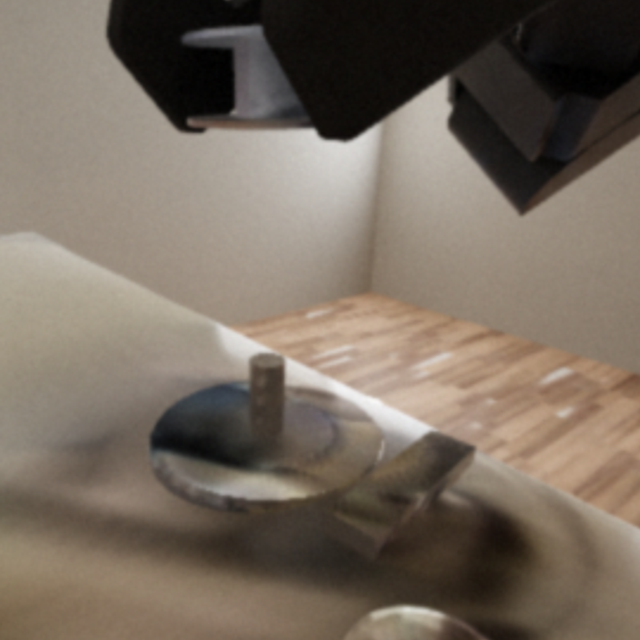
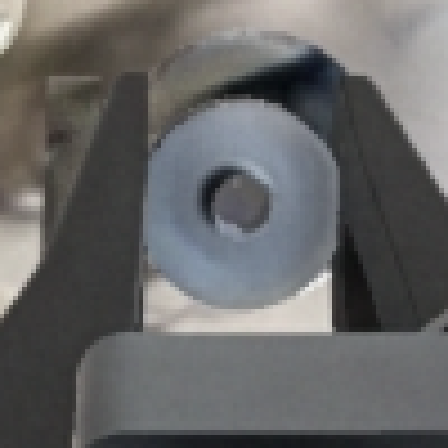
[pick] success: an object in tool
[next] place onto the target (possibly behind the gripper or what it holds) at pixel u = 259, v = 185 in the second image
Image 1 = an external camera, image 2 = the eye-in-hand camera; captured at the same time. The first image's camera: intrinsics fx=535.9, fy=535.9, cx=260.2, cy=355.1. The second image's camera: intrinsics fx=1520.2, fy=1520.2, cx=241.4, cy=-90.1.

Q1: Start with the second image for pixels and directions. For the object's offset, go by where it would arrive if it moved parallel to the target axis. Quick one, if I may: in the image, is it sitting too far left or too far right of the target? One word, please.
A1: left

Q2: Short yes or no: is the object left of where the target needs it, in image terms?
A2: Yes

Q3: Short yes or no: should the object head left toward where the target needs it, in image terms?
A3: No

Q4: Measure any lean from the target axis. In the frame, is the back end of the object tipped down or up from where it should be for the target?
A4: up

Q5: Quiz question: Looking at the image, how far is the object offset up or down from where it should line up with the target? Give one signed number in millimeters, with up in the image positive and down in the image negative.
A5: +5.4 mm

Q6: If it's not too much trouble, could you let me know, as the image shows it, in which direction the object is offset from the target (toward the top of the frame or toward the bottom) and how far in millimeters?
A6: Toward the top of the frame, 5.4 mm
